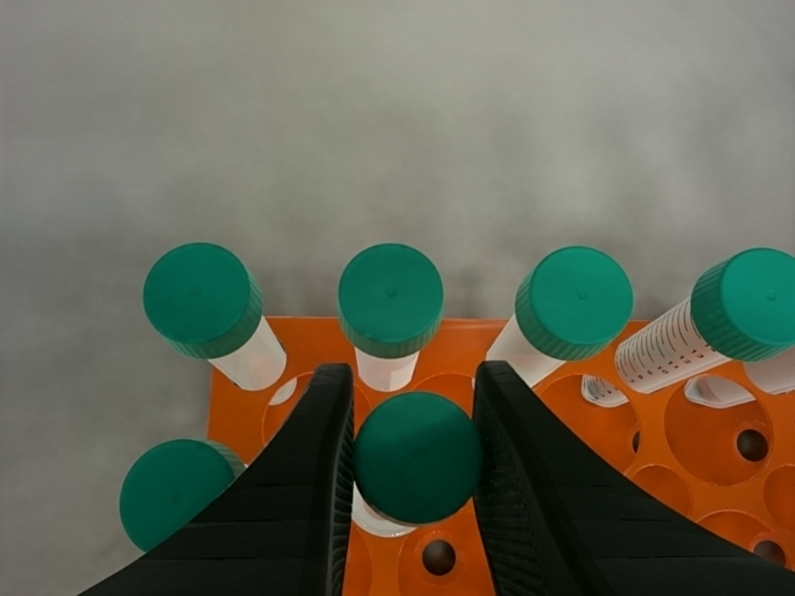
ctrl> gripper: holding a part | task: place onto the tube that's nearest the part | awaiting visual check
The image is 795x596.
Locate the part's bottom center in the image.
[415, 459]

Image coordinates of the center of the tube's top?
[389, 486]

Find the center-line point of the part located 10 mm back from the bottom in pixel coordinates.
[418, 455]

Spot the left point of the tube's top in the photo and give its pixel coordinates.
[341, 486]

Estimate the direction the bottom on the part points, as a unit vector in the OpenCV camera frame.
[-0.02, 0.29, 0.96]

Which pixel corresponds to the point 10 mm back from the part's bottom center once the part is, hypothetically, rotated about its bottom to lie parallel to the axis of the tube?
[418, 455]

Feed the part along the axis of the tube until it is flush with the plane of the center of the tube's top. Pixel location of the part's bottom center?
[413, 461]

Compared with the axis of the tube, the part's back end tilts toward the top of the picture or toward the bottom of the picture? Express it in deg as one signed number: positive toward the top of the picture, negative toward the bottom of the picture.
-0.1

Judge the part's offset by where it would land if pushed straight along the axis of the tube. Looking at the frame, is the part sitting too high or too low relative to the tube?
Too high

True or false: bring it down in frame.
True

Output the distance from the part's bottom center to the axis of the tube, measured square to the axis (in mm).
6 mm

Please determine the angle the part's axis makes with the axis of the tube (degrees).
0.3°
